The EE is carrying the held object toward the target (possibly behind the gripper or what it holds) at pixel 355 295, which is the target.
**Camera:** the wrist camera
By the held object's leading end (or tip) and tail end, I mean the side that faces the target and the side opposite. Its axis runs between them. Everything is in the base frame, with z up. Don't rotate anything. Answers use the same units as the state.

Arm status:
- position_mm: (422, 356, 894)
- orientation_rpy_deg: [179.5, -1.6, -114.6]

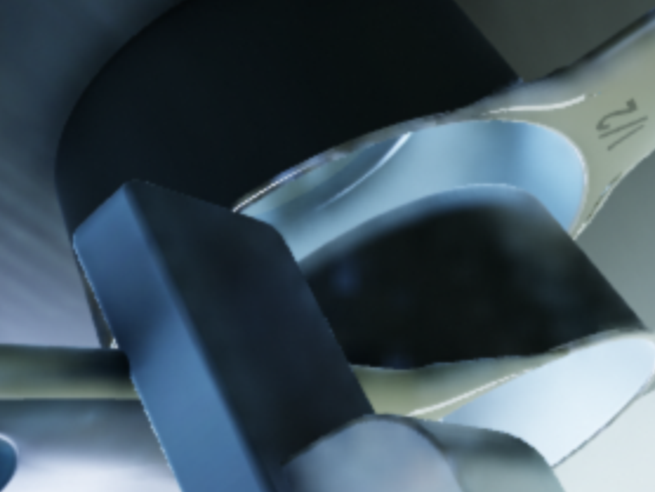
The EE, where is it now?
(422, 356, 894)
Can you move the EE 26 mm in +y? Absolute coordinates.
(422, 382, 894)
